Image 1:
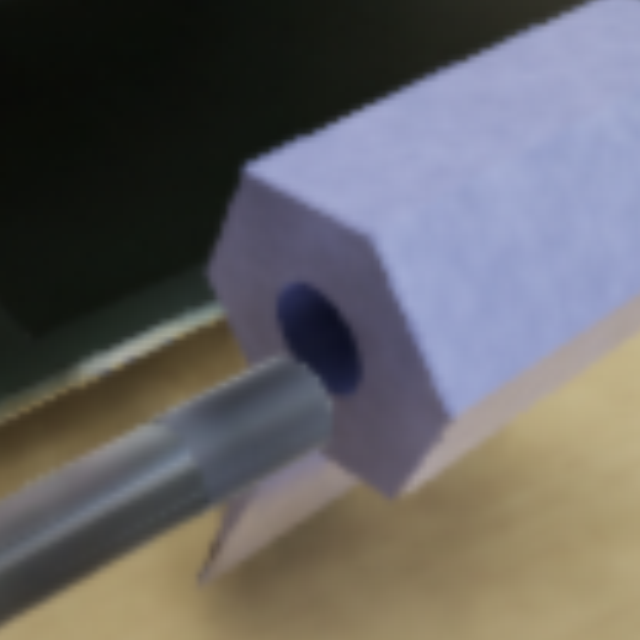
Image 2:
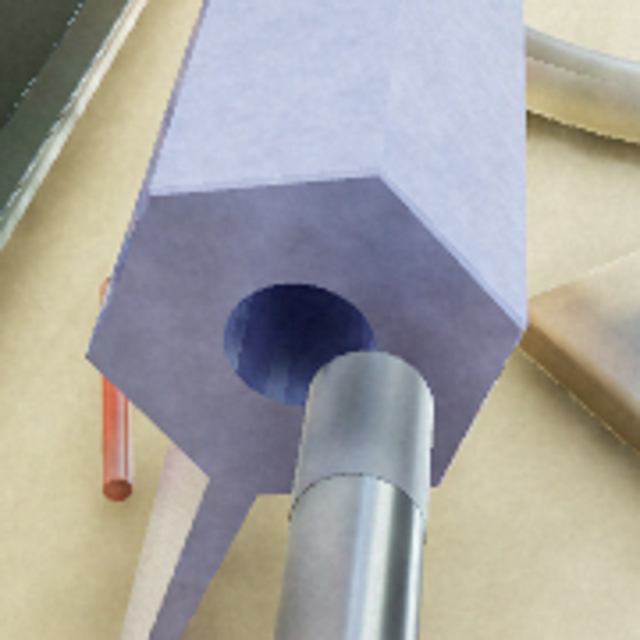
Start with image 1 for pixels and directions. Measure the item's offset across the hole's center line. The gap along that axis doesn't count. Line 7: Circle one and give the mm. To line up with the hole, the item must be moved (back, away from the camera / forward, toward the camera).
Back, away from the camera, 5 mm
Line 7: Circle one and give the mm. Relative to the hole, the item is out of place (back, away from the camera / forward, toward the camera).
Forward, toward the camera, 5 mm
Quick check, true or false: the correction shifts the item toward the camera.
False
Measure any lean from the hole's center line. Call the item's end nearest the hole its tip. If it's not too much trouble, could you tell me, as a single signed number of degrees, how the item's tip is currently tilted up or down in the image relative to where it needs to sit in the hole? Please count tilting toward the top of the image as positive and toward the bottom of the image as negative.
-3°
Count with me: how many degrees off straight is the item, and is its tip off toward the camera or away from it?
5 degrees, away from the camera.
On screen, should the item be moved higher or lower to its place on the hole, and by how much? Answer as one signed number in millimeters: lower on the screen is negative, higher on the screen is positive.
+4 mm
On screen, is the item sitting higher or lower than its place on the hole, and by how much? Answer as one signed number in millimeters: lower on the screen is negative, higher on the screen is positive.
-4 mm
